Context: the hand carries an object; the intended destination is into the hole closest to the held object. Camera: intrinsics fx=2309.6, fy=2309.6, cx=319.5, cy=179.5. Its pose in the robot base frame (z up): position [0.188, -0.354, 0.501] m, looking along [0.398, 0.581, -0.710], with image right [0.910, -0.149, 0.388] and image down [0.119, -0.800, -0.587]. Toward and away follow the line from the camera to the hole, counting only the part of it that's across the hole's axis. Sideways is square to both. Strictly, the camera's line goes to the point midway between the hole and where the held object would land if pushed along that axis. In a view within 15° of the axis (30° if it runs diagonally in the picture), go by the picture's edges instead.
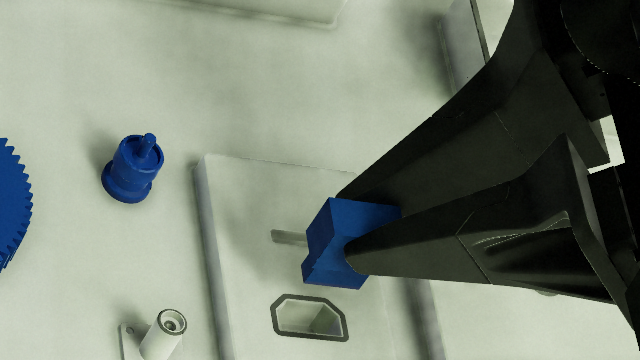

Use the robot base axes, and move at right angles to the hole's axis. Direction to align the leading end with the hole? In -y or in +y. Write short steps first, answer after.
Move right ≈ 2.1 mm, along [0.80, -0.60, 0.00]
Move away from the camera ≈ -1.3 mm, along [0.60, 0.80, 0.00]
y: 2.1 × -0.6 + -1.3 × 0.8 = -2.3 mm
Answer: -y
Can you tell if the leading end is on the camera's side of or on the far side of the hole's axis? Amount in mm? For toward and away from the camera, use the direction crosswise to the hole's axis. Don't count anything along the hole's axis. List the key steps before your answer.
Leading end at [329, 274], hole at [308, 317]
Gap along the axis ≈ 17.7 mm
Pushed straight in, it lands at [304, 310]
Its miss has a component of 3.4 px away from the camera
Scale that way ≈ 2.68 px/mm
Offset = 3.4 / 2.68 = 1.3 mm
Answer: far side, 1.3 mm
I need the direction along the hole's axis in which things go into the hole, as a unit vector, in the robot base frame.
[0.00, 0.00, -1.00]
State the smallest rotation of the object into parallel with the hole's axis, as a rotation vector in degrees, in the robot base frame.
[-1, 0, 0]
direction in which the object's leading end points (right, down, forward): [-0.39, 0.58, 0.72]
